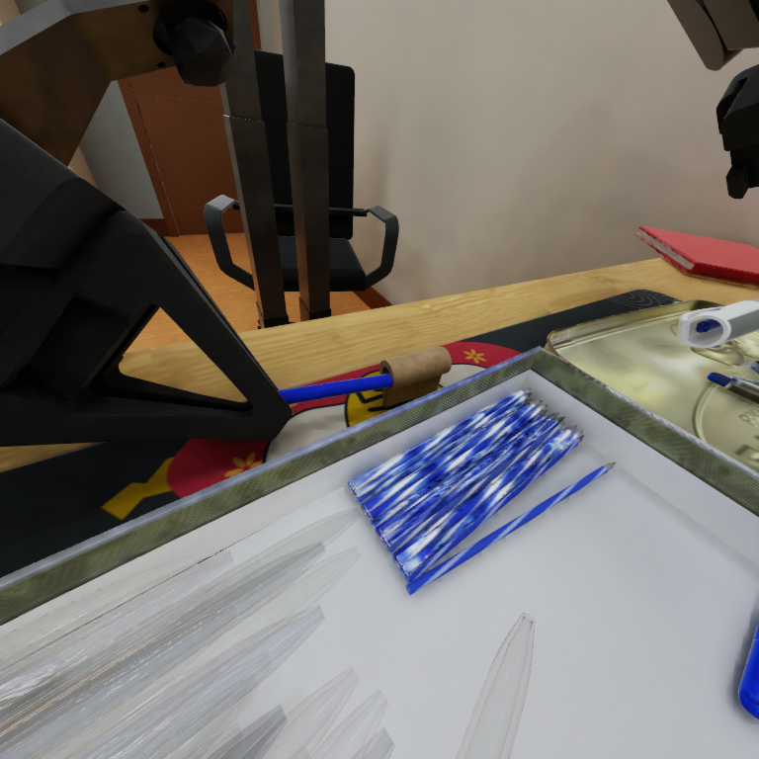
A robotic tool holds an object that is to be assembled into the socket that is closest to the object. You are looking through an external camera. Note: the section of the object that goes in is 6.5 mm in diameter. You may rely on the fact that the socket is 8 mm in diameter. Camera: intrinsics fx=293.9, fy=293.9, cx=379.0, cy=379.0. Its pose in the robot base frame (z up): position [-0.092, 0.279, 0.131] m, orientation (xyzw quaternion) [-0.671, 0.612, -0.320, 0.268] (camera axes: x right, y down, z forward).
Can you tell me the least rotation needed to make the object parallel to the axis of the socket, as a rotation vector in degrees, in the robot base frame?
[-4, -2, 3]
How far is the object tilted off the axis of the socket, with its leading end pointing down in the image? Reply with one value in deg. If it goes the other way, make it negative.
5
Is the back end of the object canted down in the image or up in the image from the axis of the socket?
up
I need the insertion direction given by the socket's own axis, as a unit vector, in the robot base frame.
[0.50, -0.86, 0.00]
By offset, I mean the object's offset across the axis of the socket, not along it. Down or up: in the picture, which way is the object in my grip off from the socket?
down
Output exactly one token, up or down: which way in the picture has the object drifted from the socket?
down
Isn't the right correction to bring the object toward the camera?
No
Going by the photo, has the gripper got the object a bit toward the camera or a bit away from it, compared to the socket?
A bit toward the camera, 2.5 mm.
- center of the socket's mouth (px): (386, 374)
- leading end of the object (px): (389, 380)
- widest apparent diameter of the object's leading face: 13 px
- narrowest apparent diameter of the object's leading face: 6 px
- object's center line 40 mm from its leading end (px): (307, 393)
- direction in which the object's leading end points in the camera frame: [0.90, -0.14, 0.42]
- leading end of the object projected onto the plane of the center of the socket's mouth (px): (390, 380)
